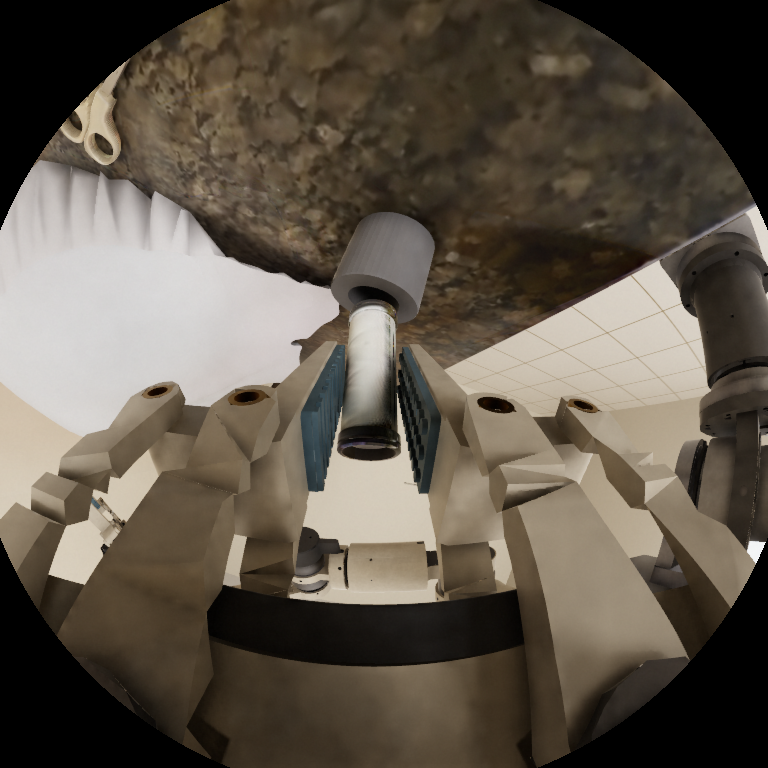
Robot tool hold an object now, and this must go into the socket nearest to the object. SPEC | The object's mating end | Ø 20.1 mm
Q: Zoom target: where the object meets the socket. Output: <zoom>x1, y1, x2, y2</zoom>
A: <zoom>230, 210, 510, 490</zoom>
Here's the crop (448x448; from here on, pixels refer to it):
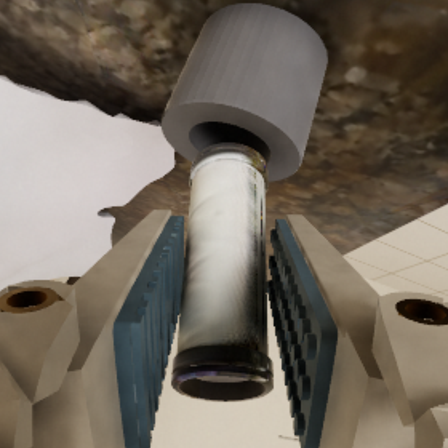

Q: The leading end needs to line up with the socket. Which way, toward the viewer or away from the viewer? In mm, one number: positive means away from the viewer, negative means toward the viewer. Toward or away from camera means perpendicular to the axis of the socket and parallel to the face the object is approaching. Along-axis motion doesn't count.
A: 1

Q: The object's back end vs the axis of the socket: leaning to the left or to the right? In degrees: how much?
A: Right, 11°

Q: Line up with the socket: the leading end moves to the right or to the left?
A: Left

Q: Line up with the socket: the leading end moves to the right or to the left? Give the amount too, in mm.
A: Left, 2 mm

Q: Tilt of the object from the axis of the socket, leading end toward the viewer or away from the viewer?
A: Away

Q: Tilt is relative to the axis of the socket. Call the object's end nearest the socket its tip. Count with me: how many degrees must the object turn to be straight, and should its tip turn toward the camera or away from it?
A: 20 degrees, toward the camera.

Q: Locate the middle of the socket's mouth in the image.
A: (229, 146)

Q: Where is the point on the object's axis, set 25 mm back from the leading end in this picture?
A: (226, 247)

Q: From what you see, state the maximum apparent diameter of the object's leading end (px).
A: 77 px

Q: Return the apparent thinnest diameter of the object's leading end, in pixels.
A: 53 px

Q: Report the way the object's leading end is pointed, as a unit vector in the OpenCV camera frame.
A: [0.00, -0.86, 0.52]

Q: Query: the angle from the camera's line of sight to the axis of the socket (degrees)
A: 62°

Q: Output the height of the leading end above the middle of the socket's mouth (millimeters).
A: 7 mm

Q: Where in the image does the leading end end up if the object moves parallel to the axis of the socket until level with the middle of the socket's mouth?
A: (236, 147)
